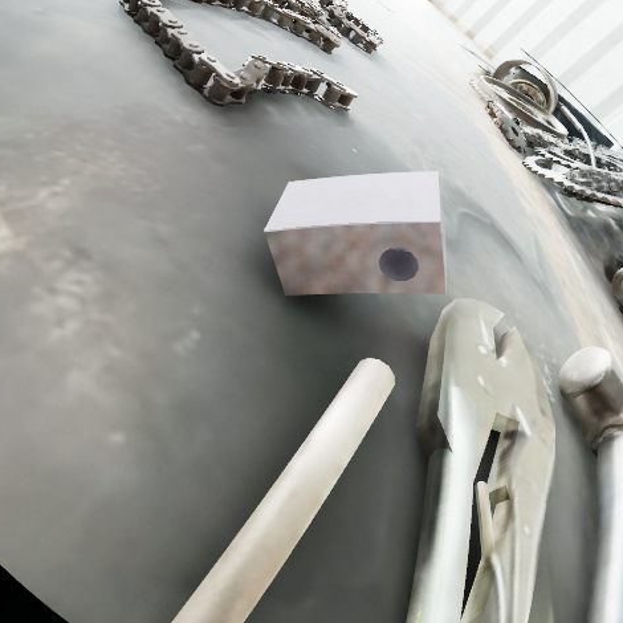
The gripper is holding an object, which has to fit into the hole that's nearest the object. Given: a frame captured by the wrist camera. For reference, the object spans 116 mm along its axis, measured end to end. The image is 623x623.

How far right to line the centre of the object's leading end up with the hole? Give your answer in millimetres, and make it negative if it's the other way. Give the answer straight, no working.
+1.6
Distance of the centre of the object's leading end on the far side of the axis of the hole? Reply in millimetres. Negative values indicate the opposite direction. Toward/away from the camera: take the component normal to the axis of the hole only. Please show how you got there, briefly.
Leading end at (377, 372), hole at (398, 264)
Gap along the axis ≈ 36.1 mm
Pushed straight in, it lands at (390, 287)
Its miss has a component of 23.6 px away from the camera
Scale that way ≈ 2.88 px/mm
Offset = 23.6 / 2.88 = 8.2 mm
=> +8.2
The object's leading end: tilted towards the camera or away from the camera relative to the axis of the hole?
Away
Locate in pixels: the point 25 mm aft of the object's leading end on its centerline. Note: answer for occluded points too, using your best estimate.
(334, 440)
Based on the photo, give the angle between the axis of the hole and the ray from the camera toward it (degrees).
33
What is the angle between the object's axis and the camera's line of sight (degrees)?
43
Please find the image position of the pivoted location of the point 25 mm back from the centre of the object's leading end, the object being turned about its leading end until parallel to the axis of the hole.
(361, 455)
